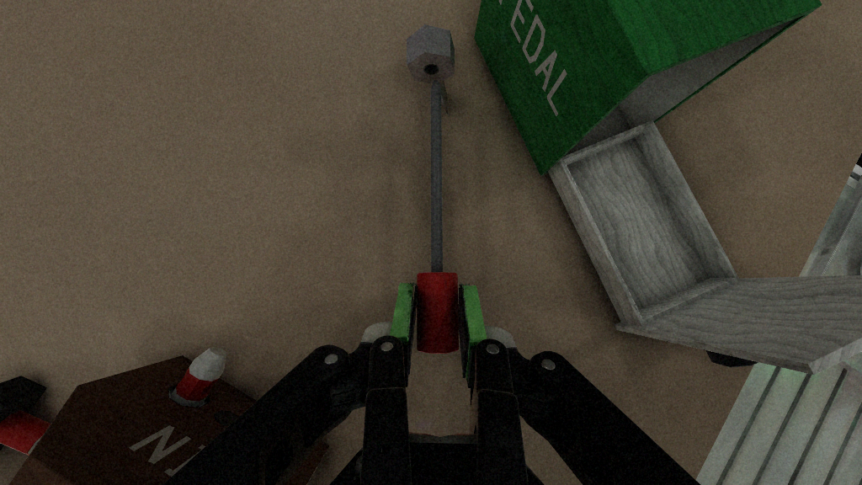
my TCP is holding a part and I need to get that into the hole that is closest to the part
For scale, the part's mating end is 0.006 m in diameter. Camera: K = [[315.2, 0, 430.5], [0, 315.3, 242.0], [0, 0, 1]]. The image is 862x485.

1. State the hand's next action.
Move the part 2.4 mm left and 5.3 mm toward the camera. Then slide it straight in.
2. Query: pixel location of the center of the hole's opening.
(431, 69)
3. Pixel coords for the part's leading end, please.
(435, 80)
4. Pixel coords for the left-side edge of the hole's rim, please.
(424, 69)
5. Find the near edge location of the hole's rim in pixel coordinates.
(431, 64)
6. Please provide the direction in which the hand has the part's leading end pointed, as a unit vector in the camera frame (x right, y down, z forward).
[0.00, -0.99, 0.15]
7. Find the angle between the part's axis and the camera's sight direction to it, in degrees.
54.5 degrees
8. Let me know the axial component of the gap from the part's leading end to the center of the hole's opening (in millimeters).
3.0 mm
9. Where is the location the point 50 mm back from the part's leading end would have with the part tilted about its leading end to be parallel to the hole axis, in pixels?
(436, 166)
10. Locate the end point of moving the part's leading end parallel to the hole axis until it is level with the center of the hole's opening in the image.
(435, 75)
